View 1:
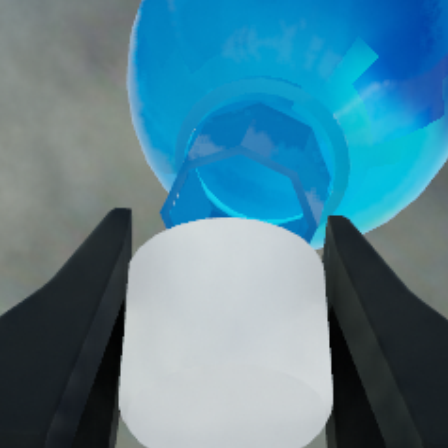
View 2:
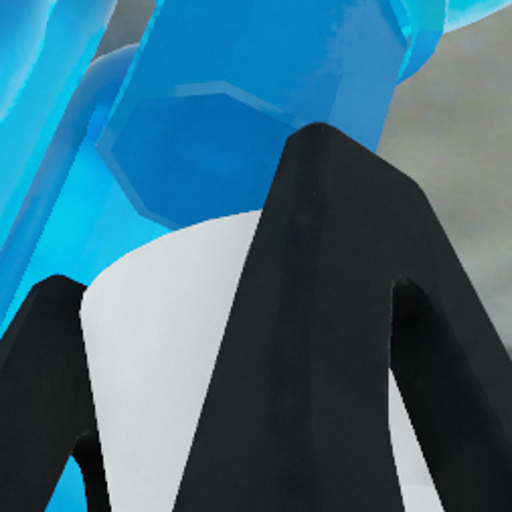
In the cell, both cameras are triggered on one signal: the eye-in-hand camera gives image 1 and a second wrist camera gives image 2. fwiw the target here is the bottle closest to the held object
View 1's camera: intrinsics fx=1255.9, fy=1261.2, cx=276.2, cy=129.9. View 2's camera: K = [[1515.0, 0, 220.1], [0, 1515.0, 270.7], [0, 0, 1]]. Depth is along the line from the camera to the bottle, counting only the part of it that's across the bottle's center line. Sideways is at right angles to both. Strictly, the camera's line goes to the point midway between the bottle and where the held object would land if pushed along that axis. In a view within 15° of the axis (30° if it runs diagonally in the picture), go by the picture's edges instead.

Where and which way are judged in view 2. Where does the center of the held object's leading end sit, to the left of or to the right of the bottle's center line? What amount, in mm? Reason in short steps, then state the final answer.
Leading end at (246, 286), bottle at (225, 175)
Gap along the axis ≈ 8.3 mm
Pushed straight on, it lands at (270, 217)
Its miss has a component of 56.0 px to the right
Scale that way ≈ 10.68 px/mm
Offset = 56.0 / 10.68 = 5.2 mm
So: 5.2 mm right
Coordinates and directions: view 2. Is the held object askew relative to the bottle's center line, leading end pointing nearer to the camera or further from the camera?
Nearer
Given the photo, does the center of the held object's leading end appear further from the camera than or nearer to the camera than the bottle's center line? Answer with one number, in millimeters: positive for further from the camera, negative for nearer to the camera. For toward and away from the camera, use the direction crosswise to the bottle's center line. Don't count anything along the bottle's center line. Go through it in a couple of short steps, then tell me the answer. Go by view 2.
View 2: leading end at (246, 286), bottle at (225, 175)
View 1: leading end at (225, 280), bottle at (238, 220)
Let g be the gap along the axis, d the offset away from view 2's camera, and s the offset to the right in view 2
s ≈ 5.2 mm
In view 2 it looks 8.9 mm out along the axis: 0.8 g + 0.6 d - 0.01 s = 8.9
In view 1 it looks 1.7 mm across the axis (right is positive): -0.62 d + 0.79 s = 1.7
Solving: g = 8.3 mm, d = 3.9 mm
So: 3.9
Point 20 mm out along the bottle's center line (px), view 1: (215, 276)
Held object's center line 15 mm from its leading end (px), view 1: (226, 363)
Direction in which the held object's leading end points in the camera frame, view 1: [-0.03, -0.73, 0.68]
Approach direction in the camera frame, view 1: [0.14, -0.34, 0.93]
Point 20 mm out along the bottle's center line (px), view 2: (161, 351)
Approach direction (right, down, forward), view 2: [0.28, -0.78, 0.56]
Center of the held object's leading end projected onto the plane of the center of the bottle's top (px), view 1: (234, 256)
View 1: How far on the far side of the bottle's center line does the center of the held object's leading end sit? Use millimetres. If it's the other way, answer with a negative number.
6.3
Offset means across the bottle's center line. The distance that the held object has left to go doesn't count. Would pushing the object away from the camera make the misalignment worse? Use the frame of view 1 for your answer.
Yes
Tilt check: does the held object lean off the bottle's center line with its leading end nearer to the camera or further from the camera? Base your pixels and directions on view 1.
Nearer
